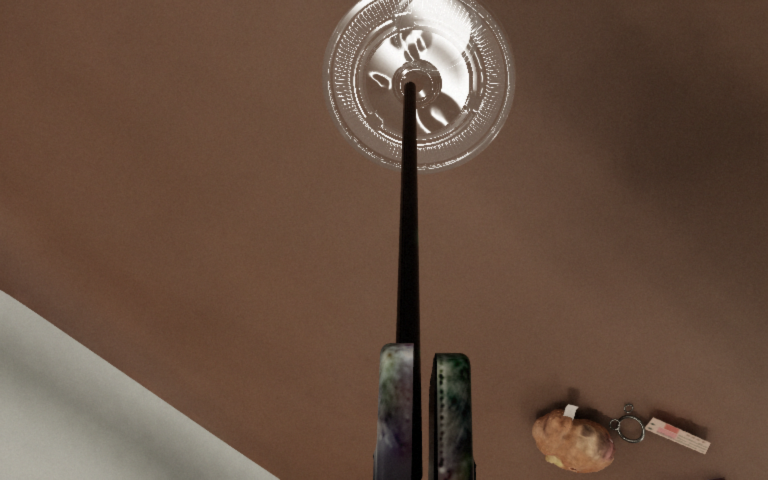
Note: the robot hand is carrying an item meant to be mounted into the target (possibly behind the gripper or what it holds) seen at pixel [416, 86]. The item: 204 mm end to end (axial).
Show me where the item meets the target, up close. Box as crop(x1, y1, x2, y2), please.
crop(230, 0, 550, 320)
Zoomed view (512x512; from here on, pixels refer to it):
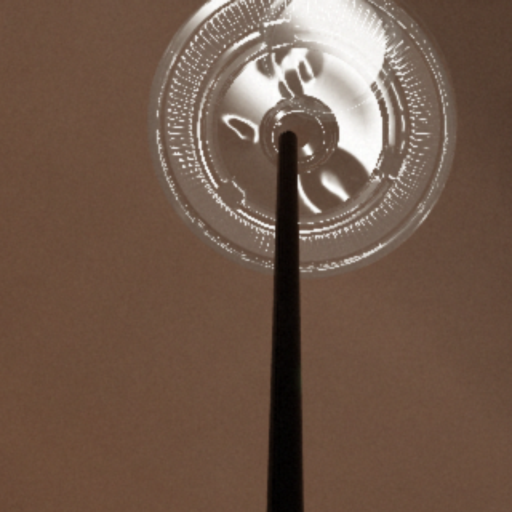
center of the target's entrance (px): [297, 138]
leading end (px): [287, 139]
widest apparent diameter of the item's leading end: 19 px
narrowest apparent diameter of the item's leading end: 19 px
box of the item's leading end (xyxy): [278, 130, 297, 149]
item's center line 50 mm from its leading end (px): [287, 210]
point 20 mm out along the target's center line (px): [291, 157]
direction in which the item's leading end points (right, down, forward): [0.04, -0.57, 0.82]
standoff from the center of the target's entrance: 26 mm
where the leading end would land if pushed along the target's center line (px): [296, 116]
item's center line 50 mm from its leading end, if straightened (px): [266, 198]
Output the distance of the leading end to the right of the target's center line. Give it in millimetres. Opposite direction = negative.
-3
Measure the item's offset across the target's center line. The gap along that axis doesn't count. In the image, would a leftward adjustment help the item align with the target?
No
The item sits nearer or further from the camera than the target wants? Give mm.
Nearer, 7 mm.
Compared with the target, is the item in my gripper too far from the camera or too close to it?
It's too close to the camera.
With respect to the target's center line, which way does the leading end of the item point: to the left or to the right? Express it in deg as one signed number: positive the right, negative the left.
-7
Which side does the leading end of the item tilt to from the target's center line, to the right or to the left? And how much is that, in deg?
left, 7°
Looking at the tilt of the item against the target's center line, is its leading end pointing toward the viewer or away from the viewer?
toward
